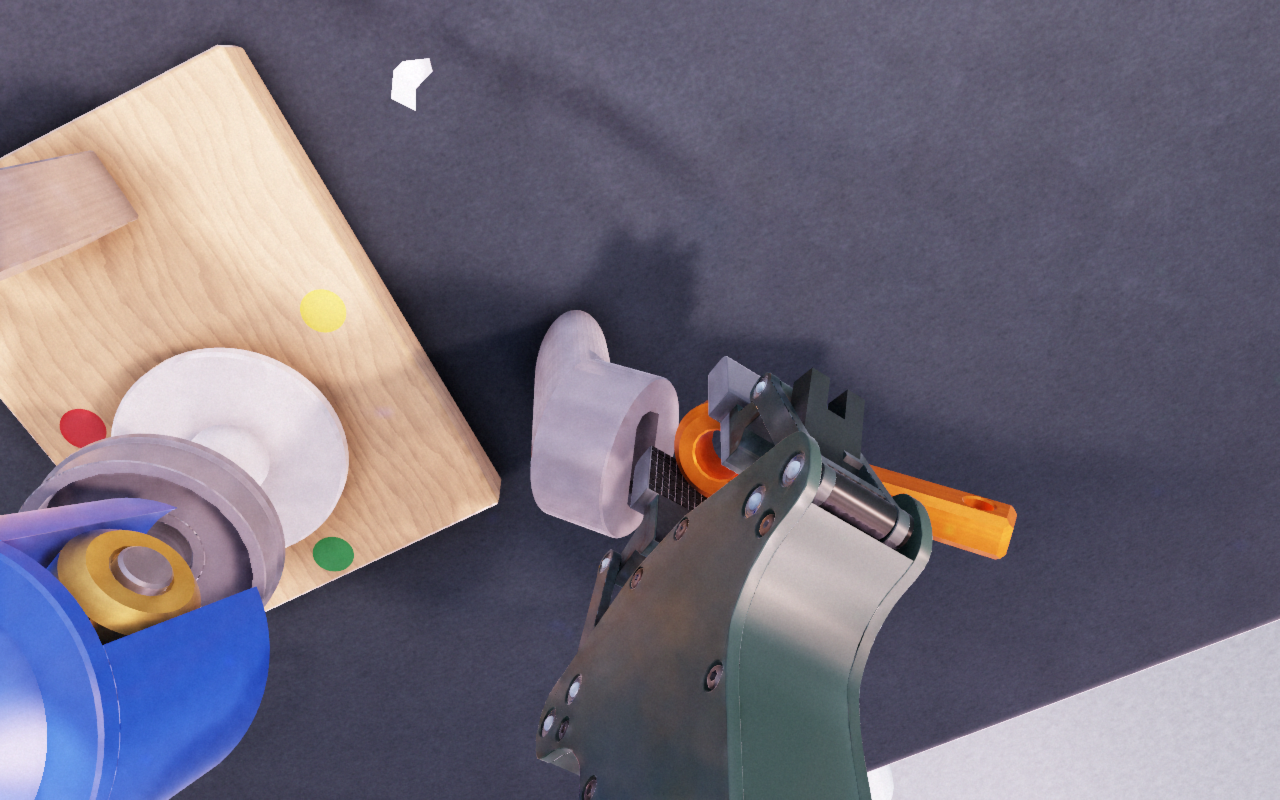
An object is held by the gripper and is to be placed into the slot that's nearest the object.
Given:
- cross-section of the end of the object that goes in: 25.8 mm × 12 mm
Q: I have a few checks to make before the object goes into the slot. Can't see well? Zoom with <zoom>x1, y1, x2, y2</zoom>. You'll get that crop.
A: <zoom>520, 190, 1130, 800</zoom>
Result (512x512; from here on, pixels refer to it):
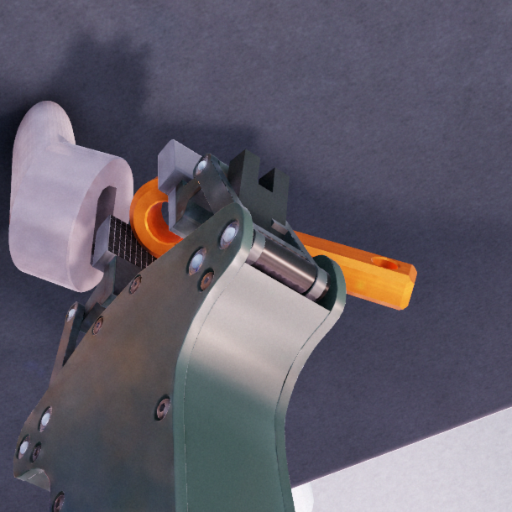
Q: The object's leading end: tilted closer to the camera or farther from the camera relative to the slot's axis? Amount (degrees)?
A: 1° farther
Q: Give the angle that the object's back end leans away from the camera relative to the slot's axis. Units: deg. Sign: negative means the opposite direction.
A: -1
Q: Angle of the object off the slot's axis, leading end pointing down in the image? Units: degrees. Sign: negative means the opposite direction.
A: 0
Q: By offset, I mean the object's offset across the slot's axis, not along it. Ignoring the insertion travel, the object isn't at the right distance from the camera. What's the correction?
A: Move it farther from the camera.
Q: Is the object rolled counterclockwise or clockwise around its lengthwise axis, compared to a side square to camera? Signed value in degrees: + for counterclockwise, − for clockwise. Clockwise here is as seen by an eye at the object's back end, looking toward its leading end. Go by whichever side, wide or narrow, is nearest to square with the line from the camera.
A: 22
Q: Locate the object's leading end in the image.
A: (134, 205)
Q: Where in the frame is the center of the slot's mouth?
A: (103, 225)
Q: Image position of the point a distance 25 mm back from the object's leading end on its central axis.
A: (211, 228)
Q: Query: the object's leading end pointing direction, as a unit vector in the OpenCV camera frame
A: [-0.88, -0.25, 0.41]
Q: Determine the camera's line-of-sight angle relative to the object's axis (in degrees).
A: 69
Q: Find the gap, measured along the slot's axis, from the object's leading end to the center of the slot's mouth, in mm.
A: 9.8
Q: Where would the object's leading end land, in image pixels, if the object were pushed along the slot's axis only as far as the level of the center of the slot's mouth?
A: (106, 197)
